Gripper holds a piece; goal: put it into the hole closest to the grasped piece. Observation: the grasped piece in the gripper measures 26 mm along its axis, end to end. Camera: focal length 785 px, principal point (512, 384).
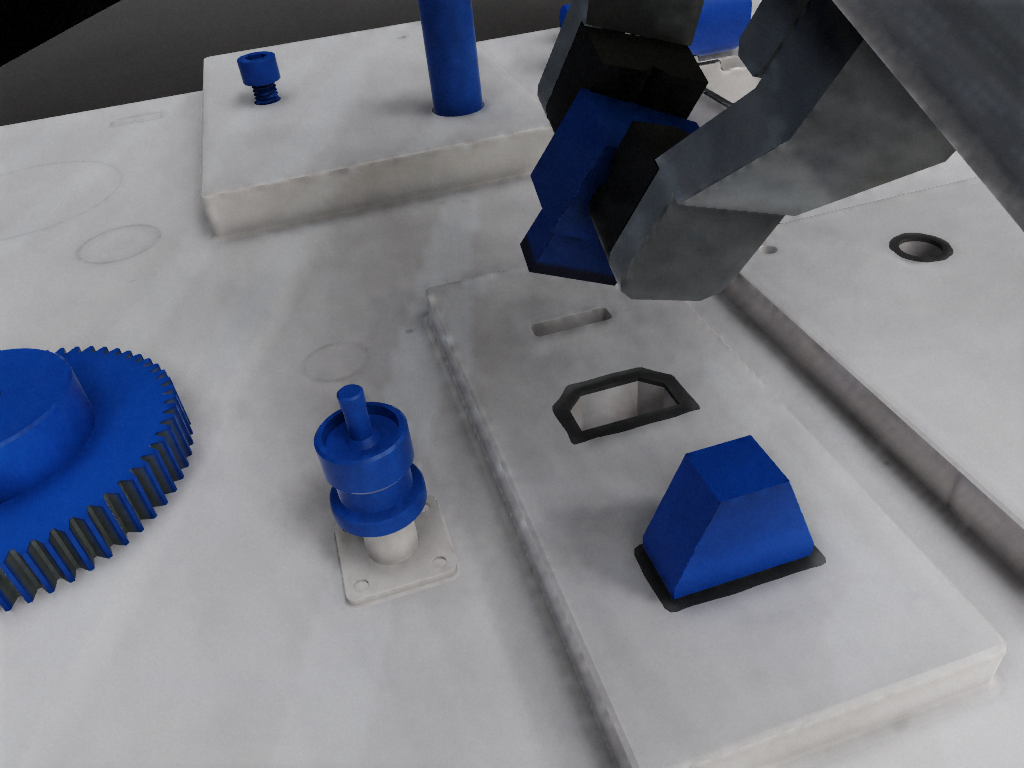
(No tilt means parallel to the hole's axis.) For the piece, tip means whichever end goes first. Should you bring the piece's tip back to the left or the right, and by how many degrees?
The right, 31°
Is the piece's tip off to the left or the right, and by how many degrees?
The left, 31°
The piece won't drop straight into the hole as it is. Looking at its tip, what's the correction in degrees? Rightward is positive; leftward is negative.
+31°
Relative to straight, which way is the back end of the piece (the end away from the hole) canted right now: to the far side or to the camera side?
Camera side
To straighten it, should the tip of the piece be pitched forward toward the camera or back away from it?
The tip should be pitched forward toward the camera.
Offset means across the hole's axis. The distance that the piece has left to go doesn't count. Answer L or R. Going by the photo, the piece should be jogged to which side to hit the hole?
R
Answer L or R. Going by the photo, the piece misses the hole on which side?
L
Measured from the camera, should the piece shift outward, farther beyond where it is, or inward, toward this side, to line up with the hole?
Inward
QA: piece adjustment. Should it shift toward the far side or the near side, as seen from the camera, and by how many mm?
Near side, 4.2 mm
